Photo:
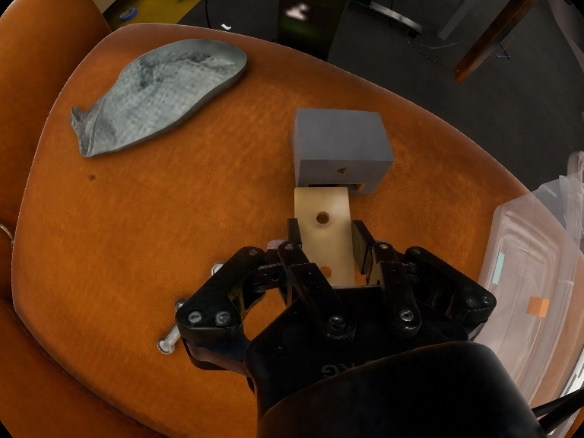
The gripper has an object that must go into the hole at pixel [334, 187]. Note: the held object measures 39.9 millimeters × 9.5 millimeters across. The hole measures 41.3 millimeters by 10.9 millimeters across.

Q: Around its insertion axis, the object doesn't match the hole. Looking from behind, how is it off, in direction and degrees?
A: Counter-clockwise by 5.1°

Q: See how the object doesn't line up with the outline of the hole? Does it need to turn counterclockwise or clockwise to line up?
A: clockwise

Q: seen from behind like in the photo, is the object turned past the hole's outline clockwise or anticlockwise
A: anticlockwise

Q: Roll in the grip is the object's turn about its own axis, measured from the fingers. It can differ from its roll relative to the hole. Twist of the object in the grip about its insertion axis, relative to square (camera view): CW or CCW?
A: CCW

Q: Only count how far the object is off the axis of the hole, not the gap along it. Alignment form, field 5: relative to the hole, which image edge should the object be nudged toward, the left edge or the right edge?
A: Right edge

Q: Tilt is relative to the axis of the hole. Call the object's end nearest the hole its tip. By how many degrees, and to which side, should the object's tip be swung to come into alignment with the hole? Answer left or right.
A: 3.2 degrees, left

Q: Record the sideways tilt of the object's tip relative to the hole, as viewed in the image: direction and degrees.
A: Right, 3.2°

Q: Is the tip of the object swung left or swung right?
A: It's swung right.
